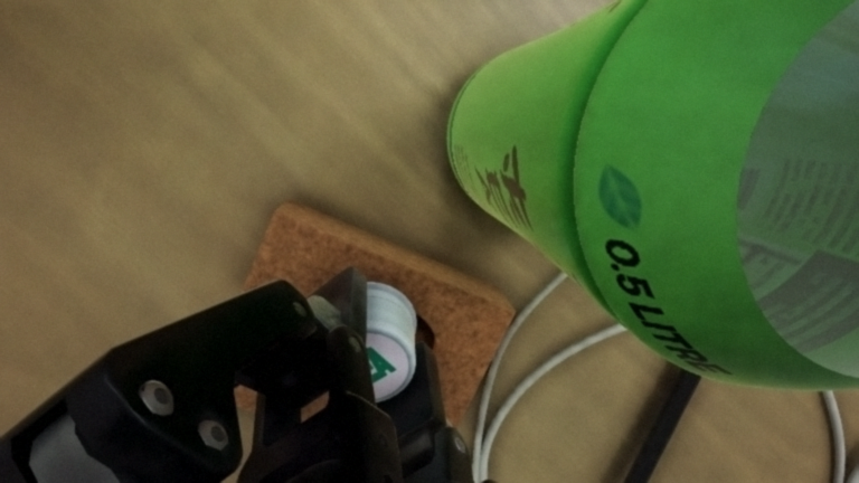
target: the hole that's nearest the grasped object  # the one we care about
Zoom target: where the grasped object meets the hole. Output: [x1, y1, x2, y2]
[220, 90, 550, 420]
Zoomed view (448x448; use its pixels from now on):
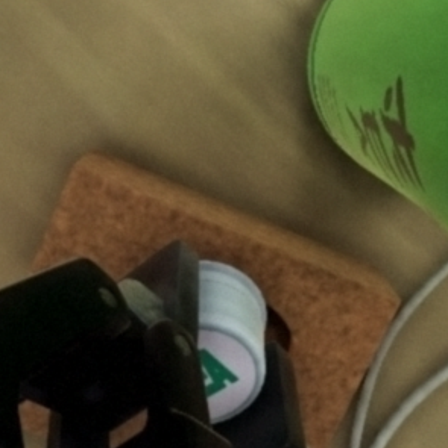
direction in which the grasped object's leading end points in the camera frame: [-0.08, -0.43, 0.90]
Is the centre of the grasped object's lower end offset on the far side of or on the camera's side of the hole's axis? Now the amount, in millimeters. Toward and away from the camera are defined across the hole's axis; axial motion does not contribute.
18.4 mm to the camera's side
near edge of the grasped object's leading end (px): [200, 259]
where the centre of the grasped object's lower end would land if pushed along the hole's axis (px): [202, 295]
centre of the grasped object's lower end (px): [201, 316]
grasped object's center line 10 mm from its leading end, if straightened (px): [200, 331]
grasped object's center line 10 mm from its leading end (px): [200, 340]
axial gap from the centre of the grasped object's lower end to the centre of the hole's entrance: 15.7 mm
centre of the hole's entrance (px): [227, 358]
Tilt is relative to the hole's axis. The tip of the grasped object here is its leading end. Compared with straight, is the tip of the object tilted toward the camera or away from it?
The tip is tilted 13° toward the camera.
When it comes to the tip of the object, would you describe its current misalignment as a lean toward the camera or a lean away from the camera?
Toward
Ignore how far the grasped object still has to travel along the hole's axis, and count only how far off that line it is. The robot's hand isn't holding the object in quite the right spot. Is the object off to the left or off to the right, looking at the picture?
It's off to the left.
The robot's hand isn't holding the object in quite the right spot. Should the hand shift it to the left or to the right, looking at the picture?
It should shift it to the right.
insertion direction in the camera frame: [-0.09, -0.22, 0.97]
